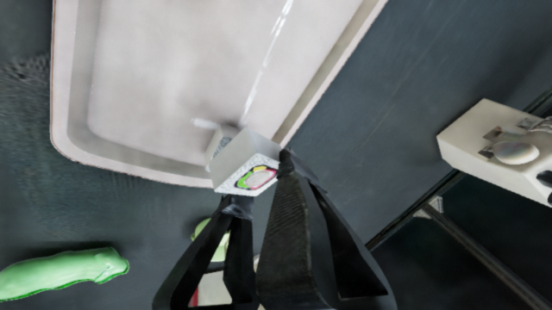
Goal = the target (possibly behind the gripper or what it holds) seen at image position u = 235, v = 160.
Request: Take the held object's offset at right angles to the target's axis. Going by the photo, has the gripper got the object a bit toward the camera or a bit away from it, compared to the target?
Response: A bit toward the camera, 20 mm.
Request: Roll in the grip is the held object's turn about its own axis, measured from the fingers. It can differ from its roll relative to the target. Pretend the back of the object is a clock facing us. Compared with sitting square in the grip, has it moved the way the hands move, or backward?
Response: It has moved the way the hands move, 4.7°.
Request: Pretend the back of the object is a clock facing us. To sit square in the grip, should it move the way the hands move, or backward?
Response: It should move backward, 4.7°.
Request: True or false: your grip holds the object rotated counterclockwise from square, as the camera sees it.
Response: False
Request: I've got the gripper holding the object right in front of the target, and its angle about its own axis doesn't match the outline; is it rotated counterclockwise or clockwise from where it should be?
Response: It's rotated 12.1° clockwise from where it should be.
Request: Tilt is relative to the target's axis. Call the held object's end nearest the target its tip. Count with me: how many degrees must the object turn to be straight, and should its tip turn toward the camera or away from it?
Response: 14.1 degrees, away from the camera.
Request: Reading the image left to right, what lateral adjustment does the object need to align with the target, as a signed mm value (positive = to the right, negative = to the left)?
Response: -9 mm
